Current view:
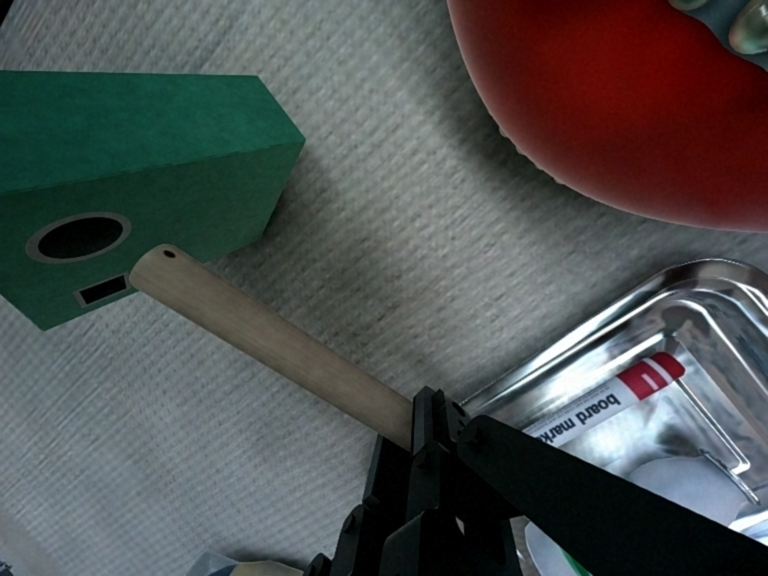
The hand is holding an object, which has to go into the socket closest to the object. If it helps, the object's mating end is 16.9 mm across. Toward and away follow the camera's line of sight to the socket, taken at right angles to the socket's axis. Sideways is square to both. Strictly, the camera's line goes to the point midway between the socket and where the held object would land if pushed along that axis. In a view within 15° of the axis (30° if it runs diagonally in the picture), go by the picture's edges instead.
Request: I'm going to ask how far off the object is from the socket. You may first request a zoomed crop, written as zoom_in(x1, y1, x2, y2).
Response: zoom_in(0, 60, 450, 510)
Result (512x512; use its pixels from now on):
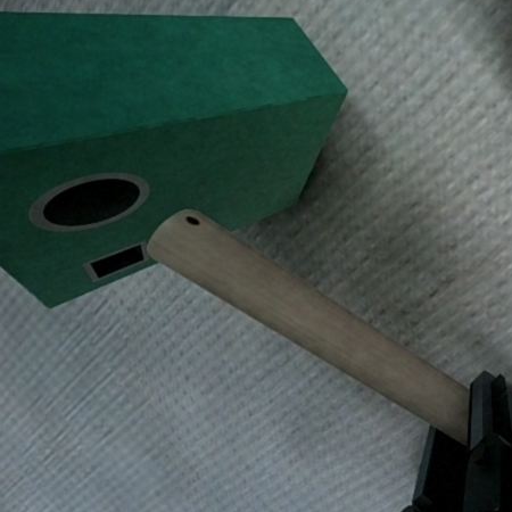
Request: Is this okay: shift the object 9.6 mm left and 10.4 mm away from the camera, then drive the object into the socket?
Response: No. Swing the object's tail end 19° left, pivoting on its leading end. Then make that move, and guide it straight in.
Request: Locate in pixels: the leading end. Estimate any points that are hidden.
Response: [169, 229]
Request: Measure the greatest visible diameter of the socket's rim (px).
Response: 99
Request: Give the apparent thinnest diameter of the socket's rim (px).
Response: 41
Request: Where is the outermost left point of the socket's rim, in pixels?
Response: [47, 220]
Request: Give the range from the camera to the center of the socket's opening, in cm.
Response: 13.8 cm
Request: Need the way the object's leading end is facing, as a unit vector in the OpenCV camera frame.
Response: [-0.77, -0.59, -0.24]
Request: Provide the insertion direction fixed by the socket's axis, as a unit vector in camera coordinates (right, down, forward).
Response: [-0.61, -0.79, -0.04]
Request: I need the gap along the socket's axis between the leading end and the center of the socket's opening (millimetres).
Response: 20.6
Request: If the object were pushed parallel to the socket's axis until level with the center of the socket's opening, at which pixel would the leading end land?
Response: [121, 171]
